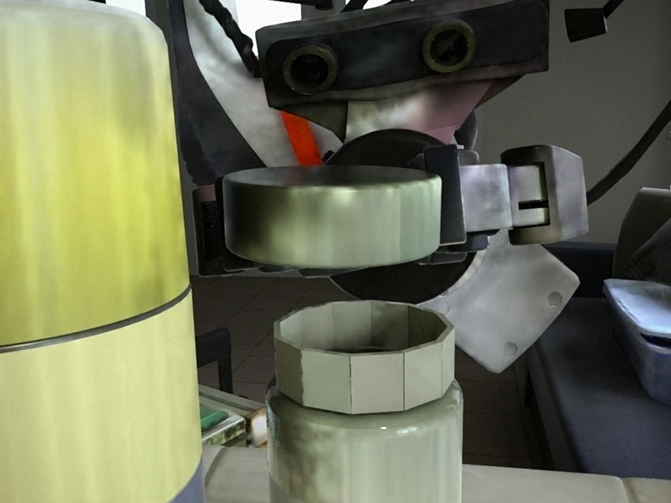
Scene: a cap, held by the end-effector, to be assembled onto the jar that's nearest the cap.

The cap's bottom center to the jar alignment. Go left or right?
right

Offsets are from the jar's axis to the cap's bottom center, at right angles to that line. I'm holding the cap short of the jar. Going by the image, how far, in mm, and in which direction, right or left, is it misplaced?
5.8 mm, left

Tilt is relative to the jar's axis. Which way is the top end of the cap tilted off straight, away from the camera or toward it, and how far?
Toward the camera, 1.7 degrees

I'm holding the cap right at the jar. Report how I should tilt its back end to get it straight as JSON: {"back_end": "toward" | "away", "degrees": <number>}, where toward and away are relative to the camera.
{"back_end": "away", "degrees": 1.7}

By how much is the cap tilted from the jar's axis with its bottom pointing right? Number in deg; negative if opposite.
-1.2

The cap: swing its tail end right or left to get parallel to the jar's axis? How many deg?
left, 1.2°
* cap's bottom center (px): (332, 243)
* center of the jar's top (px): (361, 324)
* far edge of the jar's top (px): (359, 299)
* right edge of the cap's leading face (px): (439, 243)
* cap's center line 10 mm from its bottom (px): (332, 195)
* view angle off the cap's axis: 77.8°
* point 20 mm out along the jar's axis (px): (359, 231)
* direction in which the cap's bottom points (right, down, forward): [0.00, 0.97, 0.22]
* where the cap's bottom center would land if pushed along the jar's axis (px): (334, 324)
